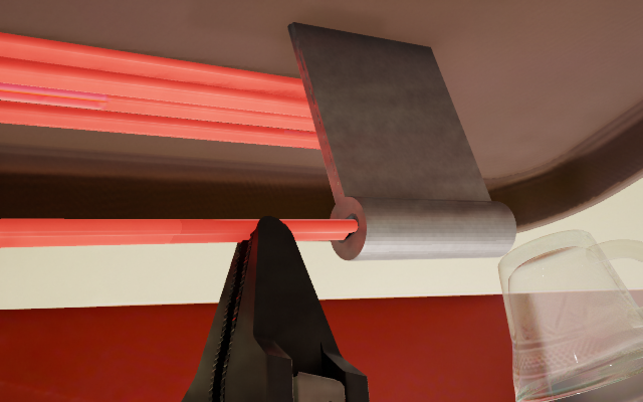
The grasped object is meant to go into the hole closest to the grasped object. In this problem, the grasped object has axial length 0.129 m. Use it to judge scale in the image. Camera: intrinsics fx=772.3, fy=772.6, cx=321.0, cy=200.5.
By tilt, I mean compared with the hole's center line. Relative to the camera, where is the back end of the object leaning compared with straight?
Toward the camera

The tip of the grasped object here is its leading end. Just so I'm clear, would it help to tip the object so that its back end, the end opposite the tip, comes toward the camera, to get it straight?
No

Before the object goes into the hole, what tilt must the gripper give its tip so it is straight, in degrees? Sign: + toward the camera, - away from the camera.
+8°

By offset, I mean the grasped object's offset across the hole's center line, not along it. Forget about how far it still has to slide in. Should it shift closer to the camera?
No

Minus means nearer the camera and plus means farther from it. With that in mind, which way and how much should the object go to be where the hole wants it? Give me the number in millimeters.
+4 mm

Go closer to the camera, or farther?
Farther.
